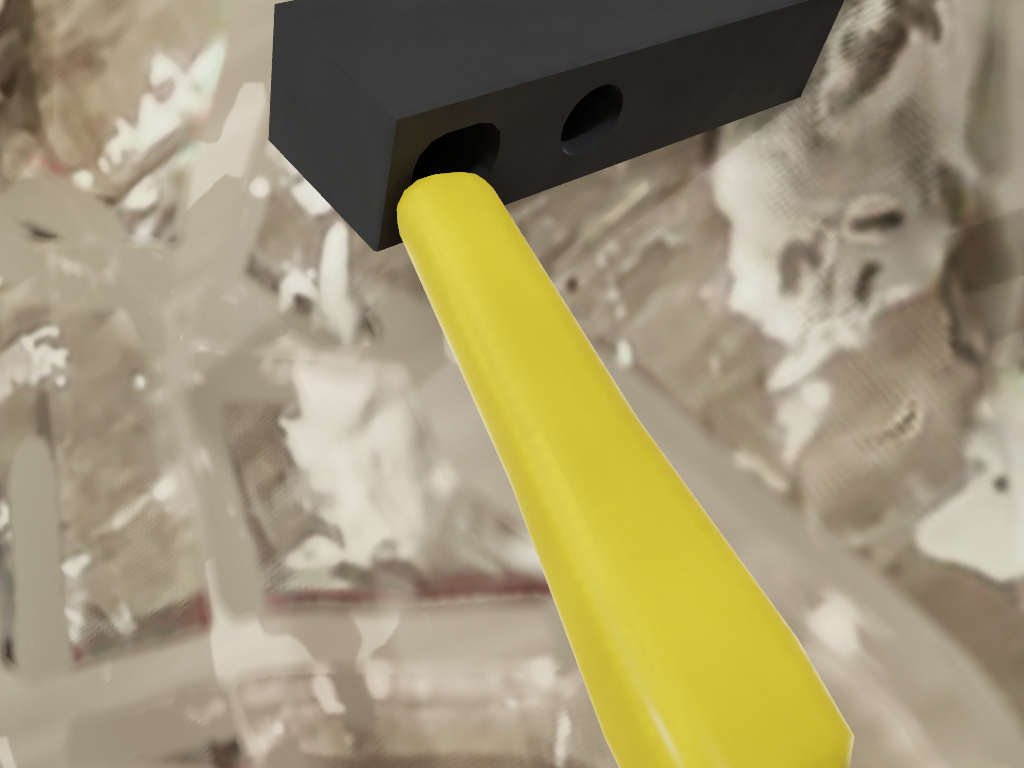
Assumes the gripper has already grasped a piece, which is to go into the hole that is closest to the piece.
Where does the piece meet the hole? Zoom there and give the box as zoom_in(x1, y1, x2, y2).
zoom_in(150, 0, 750, 600)
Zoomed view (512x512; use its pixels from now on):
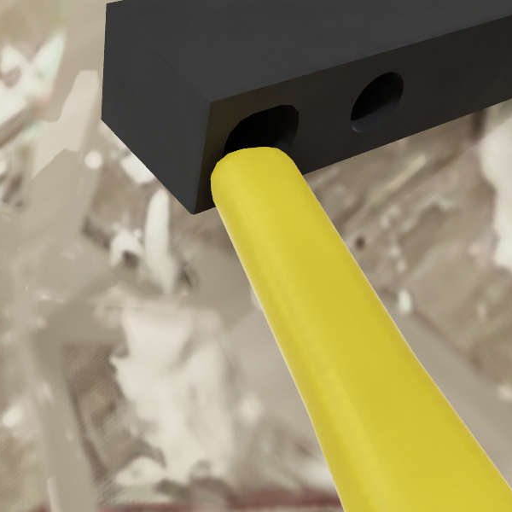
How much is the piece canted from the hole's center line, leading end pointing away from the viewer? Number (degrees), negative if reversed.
12
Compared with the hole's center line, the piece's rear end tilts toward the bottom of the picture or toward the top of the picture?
Down
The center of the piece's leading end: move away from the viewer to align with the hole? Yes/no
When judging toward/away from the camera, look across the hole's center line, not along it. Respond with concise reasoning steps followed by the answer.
Leading end at [248, 172], hole at [261, 141]
Gap along the axis ≈ 3.3 mm
Pushed straight in, it lands at [237, 161]
Its miss has a component of 3.6 px toward the viewer
Scale that way ≈ 3.36 px/mm
Offset = 3.6 / 3.36 = 1.1 mm
Final answer: Yes
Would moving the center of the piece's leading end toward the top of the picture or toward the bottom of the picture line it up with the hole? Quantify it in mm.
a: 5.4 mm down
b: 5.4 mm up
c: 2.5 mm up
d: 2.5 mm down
b
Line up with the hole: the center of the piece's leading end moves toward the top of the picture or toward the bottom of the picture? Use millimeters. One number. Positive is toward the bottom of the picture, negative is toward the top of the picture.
-5.4
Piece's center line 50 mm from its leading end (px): [365, 396]
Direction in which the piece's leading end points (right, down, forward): [-0.37, -0.74, 0.57]
